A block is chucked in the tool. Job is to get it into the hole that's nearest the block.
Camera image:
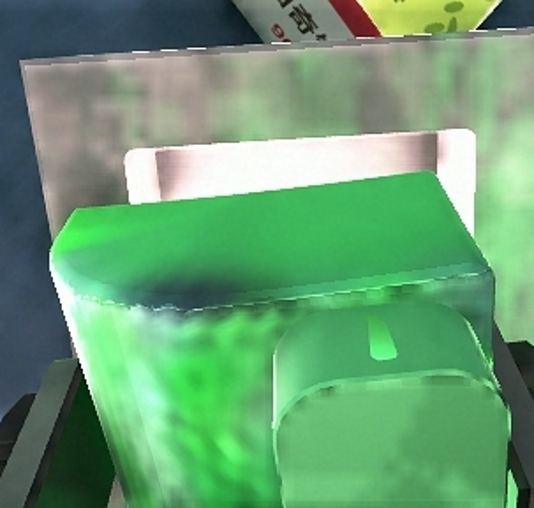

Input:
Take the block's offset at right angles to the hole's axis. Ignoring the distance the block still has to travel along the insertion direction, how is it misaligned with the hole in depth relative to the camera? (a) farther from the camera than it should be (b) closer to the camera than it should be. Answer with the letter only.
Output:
a
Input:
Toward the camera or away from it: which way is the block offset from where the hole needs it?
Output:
Away
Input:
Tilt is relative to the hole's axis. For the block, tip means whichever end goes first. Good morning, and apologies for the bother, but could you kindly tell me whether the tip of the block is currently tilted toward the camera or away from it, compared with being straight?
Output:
Toward
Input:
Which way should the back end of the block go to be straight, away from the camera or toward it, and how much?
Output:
Toward the camera, 8 degrees.
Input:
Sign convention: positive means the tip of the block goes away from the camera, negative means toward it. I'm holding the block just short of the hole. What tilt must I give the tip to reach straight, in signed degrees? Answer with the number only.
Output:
8
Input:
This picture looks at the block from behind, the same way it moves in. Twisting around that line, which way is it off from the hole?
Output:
Counterclockwise.
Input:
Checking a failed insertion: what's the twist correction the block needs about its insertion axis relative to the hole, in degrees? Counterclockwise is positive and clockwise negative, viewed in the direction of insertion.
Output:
-3°
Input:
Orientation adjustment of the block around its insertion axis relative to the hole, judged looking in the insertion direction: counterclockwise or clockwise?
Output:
clockwise
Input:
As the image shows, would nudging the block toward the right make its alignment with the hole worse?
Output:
No
